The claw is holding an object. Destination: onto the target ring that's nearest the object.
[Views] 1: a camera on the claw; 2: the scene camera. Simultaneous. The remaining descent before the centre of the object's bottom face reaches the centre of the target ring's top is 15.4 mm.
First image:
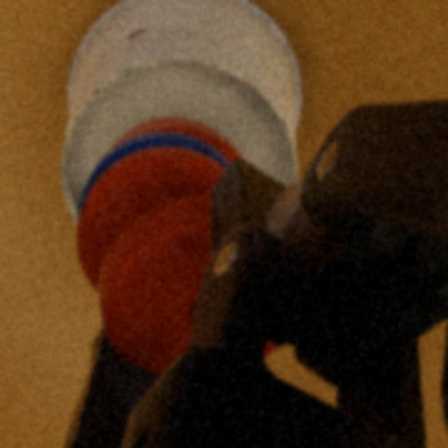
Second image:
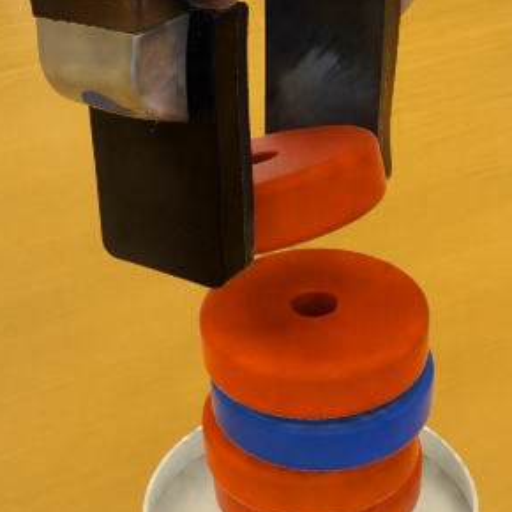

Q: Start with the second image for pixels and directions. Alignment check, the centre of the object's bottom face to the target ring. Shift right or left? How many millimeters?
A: 6.4 mm right
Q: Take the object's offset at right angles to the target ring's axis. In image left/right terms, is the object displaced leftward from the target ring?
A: Yes
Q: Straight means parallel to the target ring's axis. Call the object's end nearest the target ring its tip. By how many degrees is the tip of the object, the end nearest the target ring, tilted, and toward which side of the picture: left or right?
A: 12° to the right
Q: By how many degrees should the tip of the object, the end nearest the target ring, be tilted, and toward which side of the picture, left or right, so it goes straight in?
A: 12° to the left
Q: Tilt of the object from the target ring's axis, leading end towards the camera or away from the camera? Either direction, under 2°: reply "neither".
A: Towards
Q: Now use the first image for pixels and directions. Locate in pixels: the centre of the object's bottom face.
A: (198, 276)
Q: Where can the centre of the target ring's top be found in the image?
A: (166, 245)
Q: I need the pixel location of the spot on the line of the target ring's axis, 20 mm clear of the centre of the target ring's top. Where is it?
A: (162, 286)
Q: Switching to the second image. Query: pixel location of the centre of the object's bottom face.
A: (269, 220)
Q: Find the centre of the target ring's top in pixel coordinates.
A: (313, 302)
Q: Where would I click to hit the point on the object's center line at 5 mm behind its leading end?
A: (261, 190)
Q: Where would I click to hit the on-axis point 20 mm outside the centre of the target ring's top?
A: (310, 192)
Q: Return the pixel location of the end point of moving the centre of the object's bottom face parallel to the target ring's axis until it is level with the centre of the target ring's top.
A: (274, 304)
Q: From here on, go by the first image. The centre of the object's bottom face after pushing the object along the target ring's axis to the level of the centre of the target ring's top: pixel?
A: (198, 246)
